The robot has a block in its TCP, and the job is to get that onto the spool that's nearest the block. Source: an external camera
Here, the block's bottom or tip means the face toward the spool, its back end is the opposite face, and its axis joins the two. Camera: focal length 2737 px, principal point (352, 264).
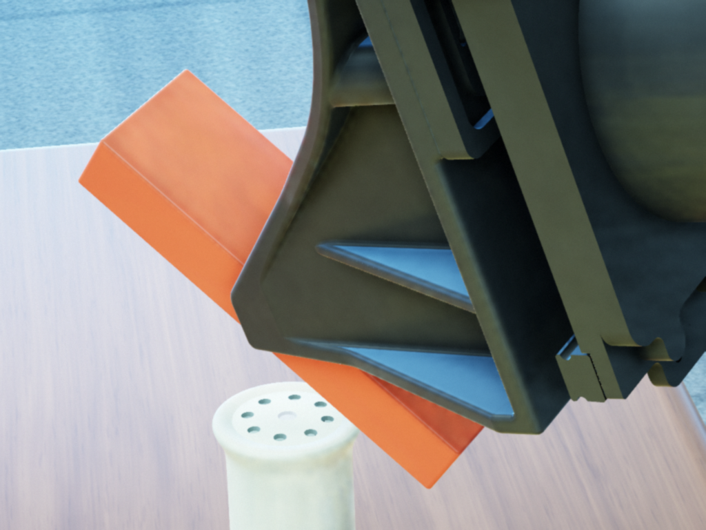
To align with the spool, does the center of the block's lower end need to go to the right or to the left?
Left
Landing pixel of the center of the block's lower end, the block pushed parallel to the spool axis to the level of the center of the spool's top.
(298, 427)
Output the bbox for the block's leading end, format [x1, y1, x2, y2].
[75, 108, 503, 491]
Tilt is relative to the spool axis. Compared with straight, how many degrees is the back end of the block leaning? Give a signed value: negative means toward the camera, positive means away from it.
-29°
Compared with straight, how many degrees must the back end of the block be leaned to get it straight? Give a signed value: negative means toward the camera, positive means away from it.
+29°
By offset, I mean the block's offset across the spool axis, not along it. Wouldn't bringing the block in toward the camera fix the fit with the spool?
No
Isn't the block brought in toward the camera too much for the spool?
Yes
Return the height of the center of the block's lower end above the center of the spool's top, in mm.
28.7
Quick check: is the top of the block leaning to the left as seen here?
No.
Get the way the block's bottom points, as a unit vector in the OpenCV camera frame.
[-0.40, 0.54, 0.74]
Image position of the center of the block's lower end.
(292, 295)
